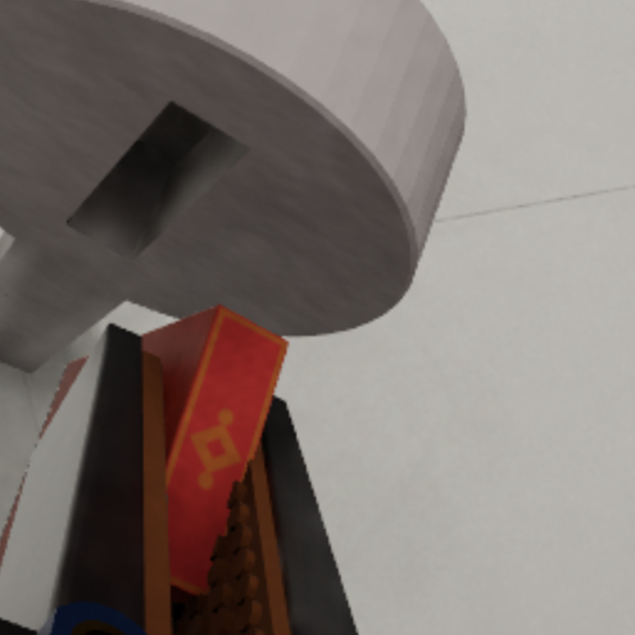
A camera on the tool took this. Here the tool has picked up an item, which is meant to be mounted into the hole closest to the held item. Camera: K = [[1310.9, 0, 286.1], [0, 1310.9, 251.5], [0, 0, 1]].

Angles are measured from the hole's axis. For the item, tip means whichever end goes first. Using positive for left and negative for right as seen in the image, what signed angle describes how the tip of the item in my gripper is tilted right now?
4.7°

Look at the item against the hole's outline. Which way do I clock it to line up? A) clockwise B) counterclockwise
B

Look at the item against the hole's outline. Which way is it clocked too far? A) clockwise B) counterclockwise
A

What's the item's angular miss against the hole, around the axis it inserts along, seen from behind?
8.7 degrees clockwise

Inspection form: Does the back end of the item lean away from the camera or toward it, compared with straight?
The back end leans 2.5° away from the camera.

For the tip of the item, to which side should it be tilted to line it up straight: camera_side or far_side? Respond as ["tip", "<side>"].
["tip", "far_side"]

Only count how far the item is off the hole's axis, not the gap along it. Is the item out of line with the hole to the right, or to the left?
right

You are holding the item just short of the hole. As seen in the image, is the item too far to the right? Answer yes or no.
Yes

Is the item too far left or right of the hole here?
right
